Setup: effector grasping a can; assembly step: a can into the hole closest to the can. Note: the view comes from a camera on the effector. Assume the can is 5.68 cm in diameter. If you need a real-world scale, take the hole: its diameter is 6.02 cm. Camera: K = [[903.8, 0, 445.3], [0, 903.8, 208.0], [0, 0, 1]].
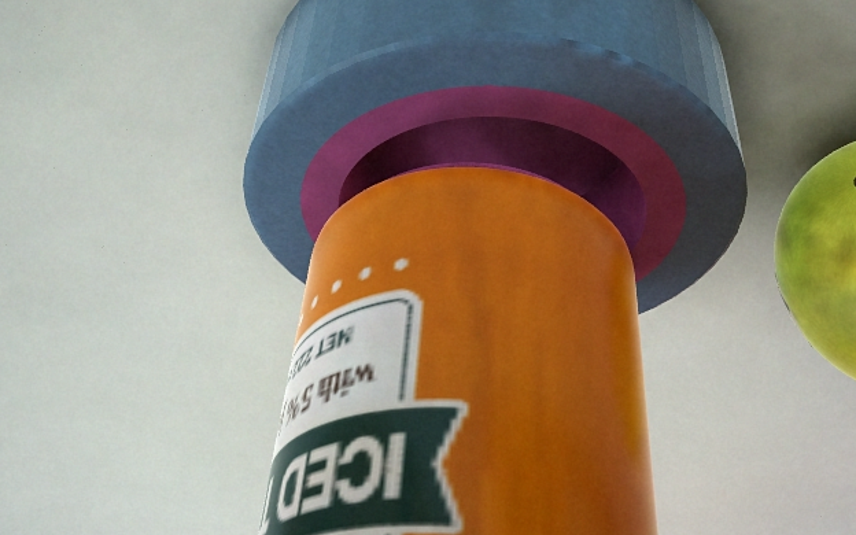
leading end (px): (472, 250)
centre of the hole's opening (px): (490, 221)
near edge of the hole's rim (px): (495, 116)
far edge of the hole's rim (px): (487, 301)
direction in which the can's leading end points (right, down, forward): [0.06, -0.77, 0.64]
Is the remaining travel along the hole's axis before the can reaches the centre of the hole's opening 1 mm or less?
no
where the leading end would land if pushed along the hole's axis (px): (474, 196)
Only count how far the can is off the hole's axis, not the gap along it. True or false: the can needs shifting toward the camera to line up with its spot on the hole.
False
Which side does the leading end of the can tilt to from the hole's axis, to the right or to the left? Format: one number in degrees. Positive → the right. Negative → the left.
1
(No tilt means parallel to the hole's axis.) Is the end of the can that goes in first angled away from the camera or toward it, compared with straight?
away
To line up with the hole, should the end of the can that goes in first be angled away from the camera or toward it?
toward
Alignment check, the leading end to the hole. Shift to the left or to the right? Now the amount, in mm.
right, 3 mm
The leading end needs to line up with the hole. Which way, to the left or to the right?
right
